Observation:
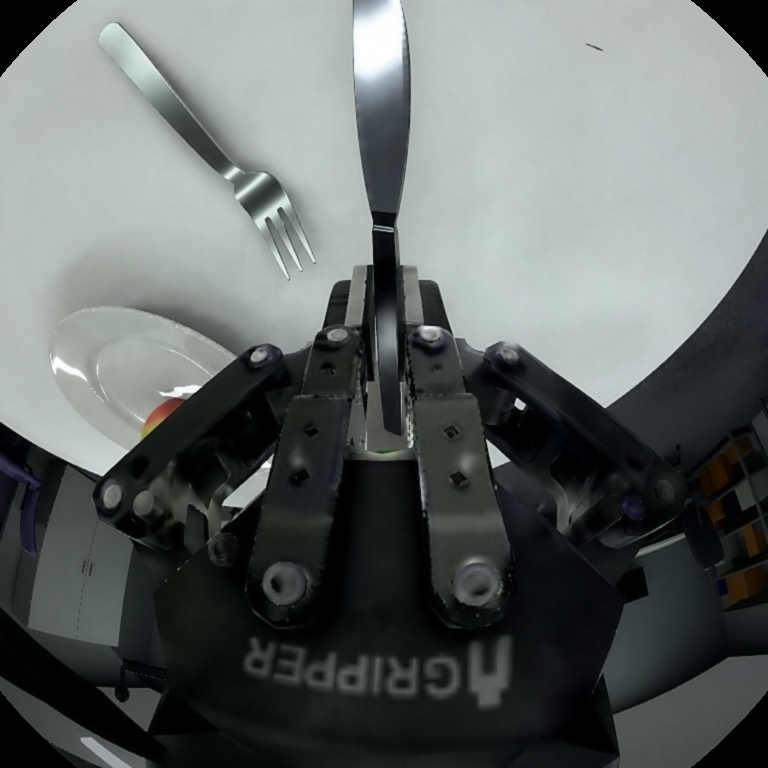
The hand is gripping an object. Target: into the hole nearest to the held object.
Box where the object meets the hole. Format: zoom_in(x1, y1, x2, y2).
zoom_in(320, 350, 450, 480)
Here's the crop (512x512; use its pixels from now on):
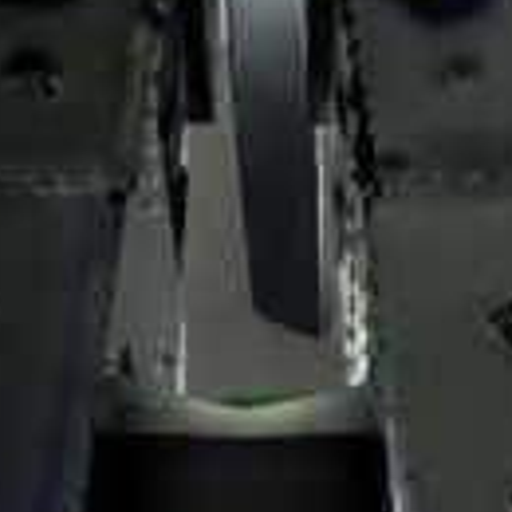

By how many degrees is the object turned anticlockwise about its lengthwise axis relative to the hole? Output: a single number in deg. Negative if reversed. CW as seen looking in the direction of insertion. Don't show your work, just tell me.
-29

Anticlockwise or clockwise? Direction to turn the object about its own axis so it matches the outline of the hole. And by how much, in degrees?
Anticlockwise, 29°

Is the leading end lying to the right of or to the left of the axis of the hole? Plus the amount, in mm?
Right, 3.8 mm

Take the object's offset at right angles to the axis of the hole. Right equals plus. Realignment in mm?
-3.8 mm

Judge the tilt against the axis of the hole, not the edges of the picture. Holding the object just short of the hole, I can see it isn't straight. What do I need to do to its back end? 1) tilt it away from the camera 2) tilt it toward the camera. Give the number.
2

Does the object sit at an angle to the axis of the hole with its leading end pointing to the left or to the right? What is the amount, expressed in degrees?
Right, 1°

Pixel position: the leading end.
(292, 320)

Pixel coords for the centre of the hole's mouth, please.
(267, 412)

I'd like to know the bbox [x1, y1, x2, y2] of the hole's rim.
[226, 397, 309, 428]

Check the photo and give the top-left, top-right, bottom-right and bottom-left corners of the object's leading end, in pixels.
(262, 297), (333, 326), (323, 343), (251, 314)

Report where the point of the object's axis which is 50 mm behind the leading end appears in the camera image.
(284, 50)

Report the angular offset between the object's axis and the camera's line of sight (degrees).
36°

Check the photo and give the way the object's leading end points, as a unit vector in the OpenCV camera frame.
[0.04, 0.69, 0.72]

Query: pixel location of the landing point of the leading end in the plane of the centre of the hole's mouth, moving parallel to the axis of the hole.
(292, 413)

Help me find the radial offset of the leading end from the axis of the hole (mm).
3.8 mm

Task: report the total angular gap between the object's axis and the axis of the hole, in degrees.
5°
